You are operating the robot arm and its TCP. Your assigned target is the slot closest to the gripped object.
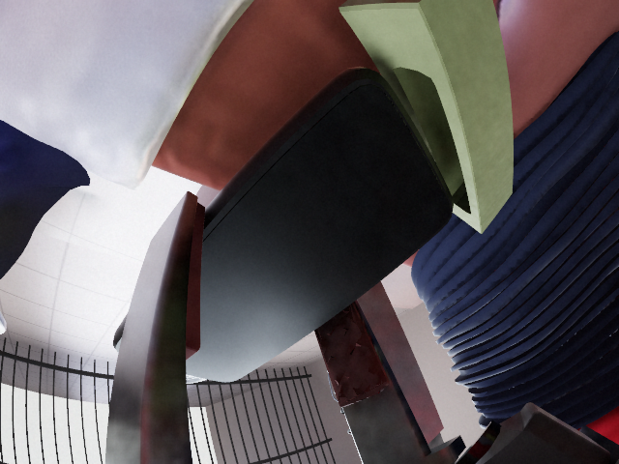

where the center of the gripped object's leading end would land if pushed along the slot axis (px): [431, 139]

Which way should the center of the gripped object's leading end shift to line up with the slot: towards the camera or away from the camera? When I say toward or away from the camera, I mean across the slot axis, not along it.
away

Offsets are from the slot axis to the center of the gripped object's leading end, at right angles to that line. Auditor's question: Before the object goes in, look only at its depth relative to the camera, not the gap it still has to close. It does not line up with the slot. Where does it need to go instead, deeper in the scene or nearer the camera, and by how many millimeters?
Deeper in the scene, 4.1 mm
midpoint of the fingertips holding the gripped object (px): [268, 276]
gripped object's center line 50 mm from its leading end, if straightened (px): [314, 268]
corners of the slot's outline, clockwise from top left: [390, 64], [430, 74], [471, 216], [449, 200]

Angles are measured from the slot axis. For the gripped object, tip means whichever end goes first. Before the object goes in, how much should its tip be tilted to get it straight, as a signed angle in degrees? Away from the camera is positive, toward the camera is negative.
+5°

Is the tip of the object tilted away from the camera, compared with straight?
No
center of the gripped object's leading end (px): [424, 146]
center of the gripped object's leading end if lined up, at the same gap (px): [439, 166]
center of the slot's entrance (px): [445, 158]

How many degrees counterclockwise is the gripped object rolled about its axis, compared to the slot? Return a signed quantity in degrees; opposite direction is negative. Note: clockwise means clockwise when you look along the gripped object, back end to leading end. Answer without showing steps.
9
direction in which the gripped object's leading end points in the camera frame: [0.72, -0.65, -0.26]
